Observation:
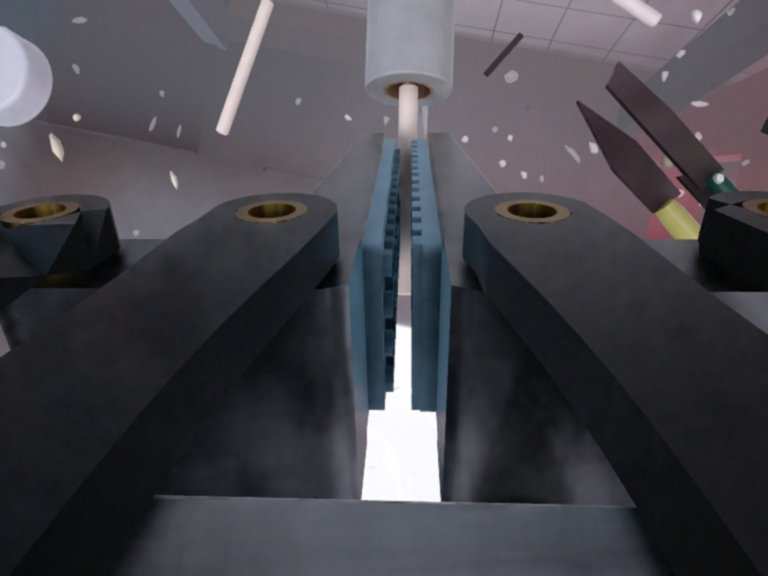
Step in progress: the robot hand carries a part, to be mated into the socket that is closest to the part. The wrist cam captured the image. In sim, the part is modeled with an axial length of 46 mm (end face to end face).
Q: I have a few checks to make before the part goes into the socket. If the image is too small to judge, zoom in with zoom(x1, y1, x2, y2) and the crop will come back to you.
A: zoom(320, 20, 520, 220)
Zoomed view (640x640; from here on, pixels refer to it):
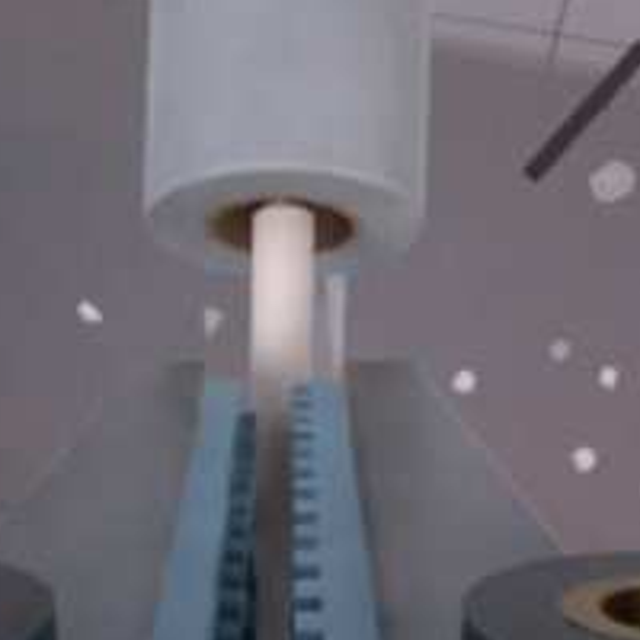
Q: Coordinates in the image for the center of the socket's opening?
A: (283, 228)
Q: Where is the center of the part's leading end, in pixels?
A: (283, 210)
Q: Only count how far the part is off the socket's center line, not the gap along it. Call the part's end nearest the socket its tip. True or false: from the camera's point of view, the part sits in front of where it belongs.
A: True
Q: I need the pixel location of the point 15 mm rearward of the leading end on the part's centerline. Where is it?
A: (279, 429)
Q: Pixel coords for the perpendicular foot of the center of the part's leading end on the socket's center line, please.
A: (282, 230)
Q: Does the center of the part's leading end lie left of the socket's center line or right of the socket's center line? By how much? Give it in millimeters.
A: 0.0 mm
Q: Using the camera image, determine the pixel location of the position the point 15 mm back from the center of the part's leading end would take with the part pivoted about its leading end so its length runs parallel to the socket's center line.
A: (276, 427)
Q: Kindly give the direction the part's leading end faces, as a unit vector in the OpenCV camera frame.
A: [0.02, -1.00, -0.01]
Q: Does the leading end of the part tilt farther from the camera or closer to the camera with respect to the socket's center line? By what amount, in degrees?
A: 2° closer
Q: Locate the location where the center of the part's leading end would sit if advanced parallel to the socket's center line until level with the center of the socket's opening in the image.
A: (283, 208)
